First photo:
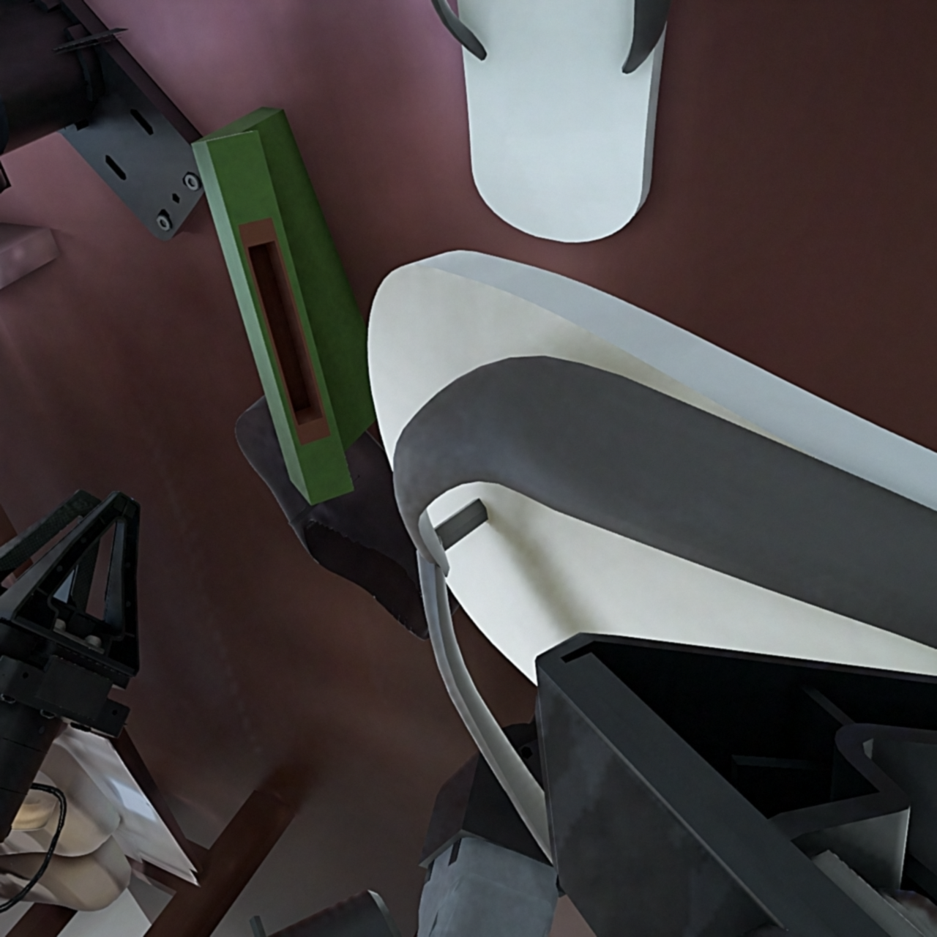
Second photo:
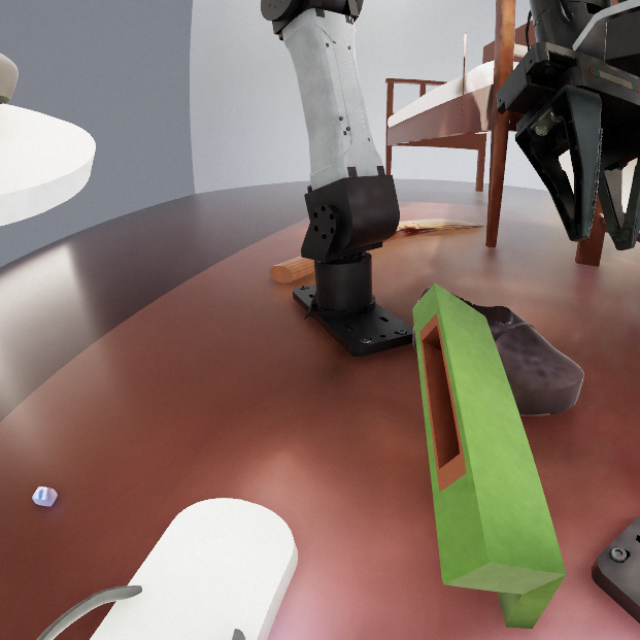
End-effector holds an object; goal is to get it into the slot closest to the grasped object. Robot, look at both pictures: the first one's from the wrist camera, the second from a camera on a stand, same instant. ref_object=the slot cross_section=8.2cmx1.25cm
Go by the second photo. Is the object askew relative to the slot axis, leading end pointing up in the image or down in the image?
up
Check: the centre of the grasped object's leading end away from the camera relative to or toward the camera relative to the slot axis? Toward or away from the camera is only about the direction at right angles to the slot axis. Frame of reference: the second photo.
toward
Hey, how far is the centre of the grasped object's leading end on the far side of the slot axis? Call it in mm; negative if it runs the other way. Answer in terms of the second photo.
-13
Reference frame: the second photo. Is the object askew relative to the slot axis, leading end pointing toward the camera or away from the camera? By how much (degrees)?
7° toward
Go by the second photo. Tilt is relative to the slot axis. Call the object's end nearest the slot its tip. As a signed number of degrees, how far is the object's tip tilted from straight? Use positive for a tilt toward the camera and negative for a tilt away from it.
+7°
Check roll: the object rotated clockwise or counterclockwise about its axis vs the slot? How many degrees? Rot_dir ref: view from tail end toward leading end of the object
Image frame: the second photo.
1° counterclockwise
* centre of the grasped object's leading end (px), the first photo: [394, 410]
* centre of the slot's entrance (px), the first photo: [286, 335]
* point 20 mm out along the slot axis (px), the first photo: [298, 343]
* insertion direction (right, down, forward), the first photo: [-0.40, -0.28, 0.87]
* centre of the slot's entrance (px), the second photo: [437, 386]
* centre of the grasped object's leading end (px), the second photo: [60, 190]
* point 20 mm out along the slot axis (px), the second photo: [401, 367]
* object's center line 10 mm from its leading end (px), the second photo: [43, 184]
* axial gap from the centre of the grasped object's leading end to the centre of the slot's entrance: 173 mm
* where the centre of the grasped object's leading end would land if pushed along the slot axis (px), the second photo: [453, 389]
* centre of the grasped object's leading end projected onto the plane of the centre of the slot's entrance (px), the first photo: [261, 320]
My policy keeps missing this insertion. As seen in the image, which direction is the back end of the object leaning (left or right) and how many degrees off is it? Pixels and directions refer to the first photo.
Right, 7 degrees
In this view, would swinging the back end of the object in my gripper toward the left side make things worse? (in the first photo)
No
